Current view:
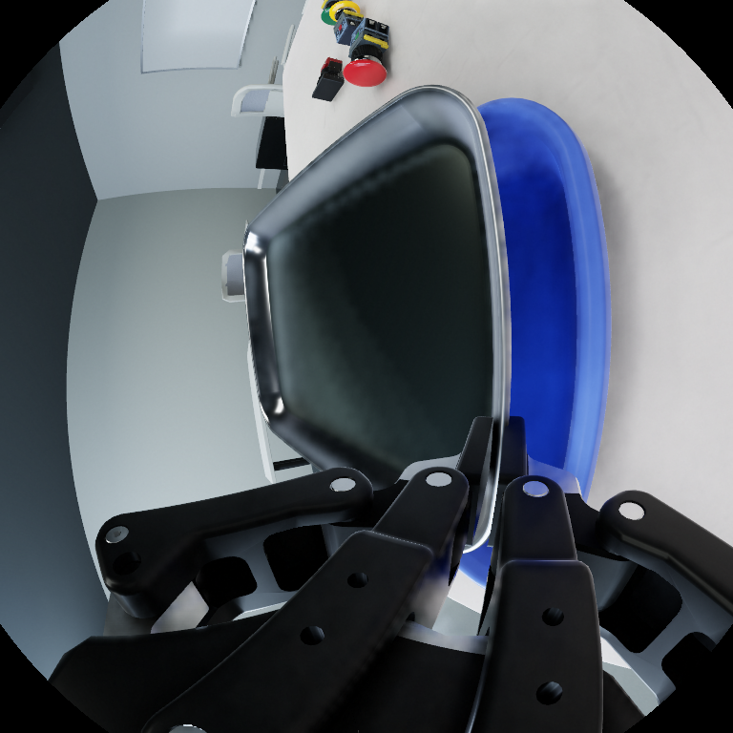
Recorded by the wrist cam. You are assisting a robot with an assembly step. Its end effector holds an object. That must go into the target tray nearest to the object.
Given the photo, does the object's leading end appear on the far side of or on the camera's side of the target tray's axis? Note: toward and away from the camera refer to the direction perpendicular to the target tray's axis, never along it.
camera's side
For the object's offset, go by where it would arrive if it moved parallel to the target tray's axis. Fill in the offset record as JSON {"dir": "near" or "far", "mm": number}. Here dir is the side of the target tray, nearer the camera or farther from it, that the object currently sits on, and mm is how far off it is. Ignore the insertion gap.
{"dir": "near", "mm": 5}
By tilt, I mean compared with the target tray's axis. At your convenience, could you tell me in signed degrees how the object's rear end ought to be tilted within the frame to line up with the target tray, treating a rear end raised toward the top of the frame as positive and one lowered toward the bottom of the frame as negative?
+4.2°
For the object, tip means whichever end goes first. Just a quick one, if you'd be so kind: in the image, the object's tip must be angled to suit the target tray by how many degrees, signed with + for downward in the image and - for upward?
+4.2°
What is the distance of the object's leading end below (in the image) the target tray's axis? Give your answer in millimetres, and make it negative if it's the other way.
-17
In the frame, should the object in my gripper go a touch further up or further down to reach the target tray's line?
down
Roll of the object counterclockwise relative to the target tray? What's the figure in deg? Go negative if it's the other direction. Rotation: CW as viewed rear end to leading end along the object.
-1.4
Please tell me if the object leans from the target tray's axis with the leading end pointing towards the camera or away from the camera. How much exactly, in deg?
11.0° away
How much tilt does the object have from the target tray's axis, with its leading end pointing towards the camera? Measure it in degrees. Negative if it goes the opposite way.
-11.0
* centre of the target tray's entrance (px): [374, 350]
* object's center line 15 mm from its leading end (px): [311, 328]
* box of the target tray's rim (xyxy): [311, 81, 537, 613]
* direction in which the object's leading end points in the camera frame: [0.79, -0.18, 0.58]
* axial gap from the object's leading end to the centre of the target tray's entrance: 27 mm
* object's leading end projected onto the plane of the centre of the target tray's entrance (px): [375, 323]
